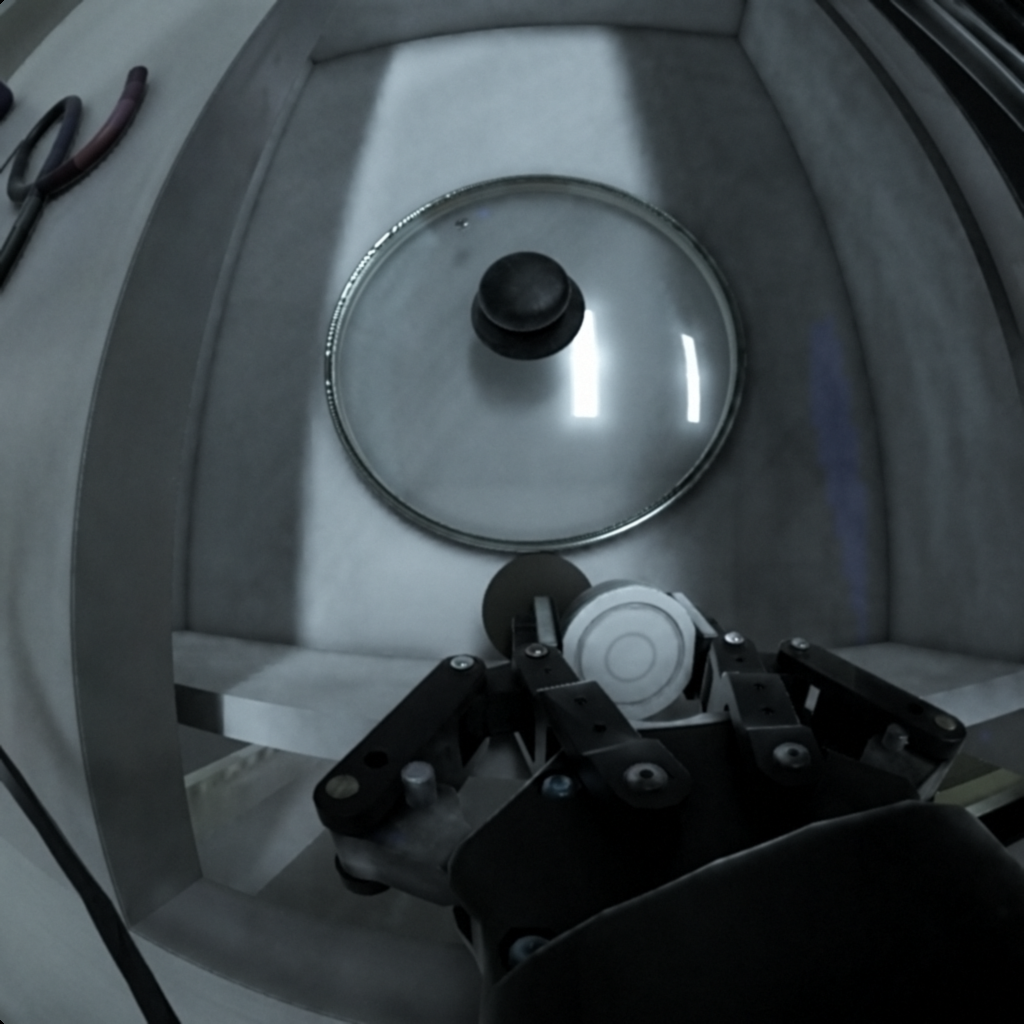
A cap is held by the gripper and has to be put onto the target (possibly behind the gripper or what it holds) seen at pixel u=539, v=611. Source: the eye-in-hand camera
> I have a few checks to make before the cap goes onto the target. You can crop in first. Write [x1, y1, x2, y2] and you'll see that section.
[410, 470, 780, 840]
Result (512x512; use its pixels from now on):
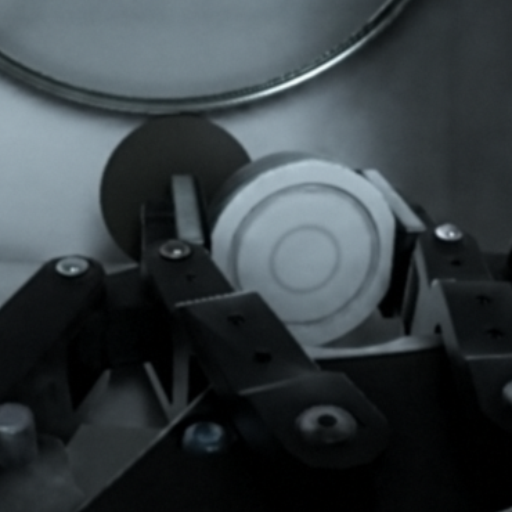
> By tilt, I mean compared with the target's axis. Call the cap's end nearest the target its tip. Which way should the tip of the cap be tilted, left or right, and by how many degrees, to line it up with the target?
Right, 7.1 degrees
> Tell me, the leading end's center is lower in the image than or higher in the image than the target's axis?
lower
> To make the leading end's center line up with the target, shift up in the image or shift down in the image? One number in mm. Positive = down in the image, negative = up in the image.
-8.6
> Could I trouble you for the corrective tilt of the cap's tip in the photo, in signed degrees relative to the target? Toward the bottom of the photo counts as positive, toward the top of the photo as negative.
+10.7°
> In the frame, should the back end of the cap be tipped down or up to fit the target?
up
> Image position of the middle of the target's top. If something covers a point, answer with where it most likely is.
(179, 195)
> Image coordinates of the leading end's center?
(291, 240)
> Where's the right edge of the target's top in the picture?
(260, 195)
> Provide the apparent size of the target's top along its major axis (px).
161
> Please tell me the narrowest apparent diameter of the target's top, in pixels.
158
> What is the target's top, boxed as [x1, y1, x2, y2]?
[100, 115, 260, 275]
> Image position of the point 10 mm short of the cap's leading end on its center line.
(302, 255)
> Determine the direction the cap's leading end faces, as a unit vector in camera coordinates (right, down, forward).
[-0.02, -0.06, 1.00]
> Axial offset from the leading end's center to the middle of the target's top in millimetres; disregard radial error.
Hard to tell from nearly end-on: roughly 12 to 31 mm. A side view would help.
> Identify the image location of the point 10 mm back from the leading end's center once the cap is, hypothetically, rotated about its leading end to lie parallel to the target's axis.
(296, 247)
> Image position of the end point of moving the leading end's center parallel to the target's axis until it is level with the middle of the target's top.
(281, 229)
